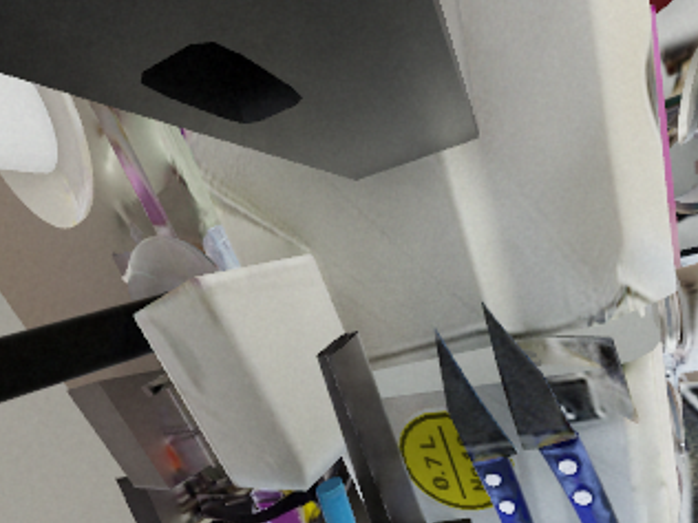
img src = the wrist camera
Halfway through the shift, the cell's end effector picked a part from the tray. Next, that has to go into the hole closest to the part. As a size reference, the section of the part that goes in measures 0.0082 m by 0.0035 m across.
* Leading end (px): (338, 342)
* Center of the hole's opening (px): (232, 91)
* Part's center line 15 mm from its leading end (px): (372, 443)
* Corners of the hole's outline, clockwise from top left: (126, 81), (208, 33), (310, 98), (246, 127)
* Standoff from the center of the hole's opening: 24.5 mm
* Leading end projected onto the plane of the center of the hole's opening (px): (255, 99)
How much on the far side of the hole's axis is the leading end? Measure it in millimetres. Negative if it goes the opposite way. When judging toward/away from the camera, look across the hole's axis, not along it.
1.8
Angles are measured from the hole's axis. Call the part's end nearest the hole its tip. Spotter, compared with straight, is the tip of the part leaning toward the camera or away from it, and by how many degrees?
Toward the camera, 4°
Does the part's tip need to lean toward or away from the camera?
It needs to lean away from the camera.
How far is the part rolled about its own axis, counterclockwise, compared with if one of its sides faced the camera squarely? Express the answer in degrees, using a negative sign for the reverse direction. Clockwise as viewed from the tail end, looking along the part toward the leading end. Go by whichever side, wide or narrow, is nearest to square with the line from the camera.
31
